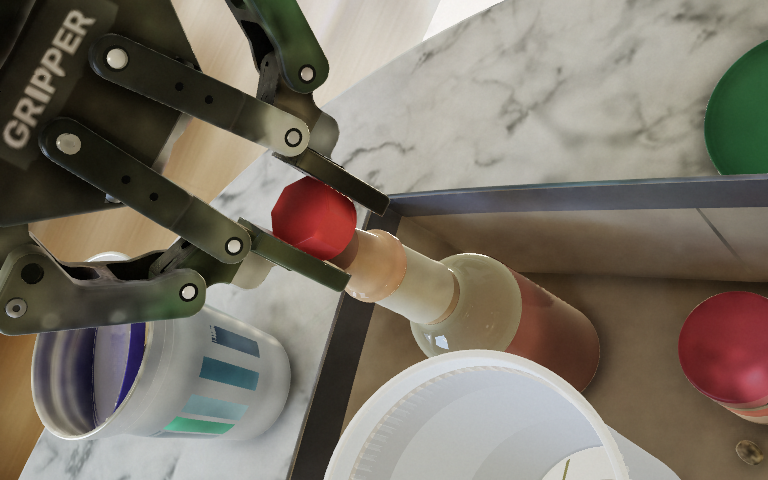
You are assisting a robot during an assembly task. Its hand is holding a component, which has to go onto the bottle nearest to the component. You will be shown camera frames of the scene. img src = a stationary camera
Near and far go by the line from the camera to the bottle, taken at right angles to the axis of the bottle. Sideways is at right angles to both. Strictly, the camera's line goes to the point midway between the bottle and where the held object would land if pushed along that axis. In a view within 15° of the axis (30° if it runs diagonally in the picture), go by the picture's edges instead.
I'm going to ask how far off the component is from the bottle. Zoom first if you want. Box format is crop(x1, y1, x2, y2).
crop(260, 160, 400, 300)
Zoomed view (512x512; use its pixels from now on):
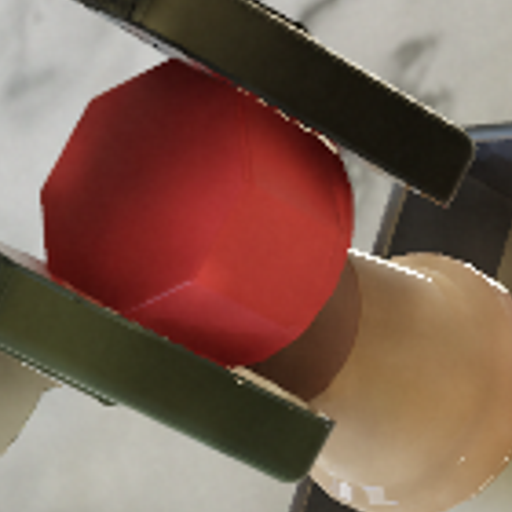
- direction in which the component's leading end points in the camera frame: [0.58, 0.32, 0.75]
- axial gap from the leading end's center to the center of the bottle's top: 12.5 mm
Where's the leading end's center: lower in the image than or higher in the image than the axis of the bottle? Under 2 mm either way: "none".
higher
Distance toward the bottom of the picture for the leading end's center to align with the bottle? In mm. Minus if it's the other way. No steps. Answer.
5.0
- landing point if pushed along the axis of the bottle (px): [332, 288]
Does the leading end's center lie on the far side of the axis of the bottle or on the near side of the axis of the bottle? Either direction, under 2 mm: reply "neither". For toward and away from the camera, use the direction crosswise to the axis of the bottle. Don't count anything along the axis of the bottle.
near side
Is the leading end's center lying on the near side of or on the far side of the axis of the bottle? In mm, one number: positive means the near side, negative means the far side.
3.2
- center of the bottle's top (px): [284, 324]
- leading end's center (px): [248, 244]
